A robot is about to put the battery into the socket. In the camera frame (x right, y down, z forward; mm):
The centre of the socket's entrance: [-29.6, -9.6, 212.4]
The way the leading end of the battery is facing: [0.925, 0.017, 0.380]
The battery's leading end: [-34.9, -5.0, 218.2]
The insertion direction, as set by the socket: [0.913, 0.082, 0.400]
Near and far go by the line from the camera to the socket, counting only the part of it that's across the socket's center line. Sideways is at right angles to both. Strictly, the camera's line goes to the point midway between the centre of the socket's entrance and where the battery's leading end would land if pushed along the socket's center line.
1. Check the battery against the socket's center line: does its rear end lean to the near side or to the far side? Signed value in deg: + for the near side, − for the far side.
-1
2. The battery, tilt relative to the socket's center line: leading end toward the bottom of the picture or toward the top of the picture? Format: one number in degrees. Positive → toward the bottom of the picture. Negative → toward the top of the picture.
-4
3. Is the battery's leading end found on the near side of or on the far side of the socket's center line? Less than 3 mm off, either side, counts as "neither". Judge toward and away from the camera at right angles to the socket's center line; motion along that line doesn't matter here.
Far side
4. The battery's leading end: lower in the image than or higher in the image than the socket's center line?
Lower
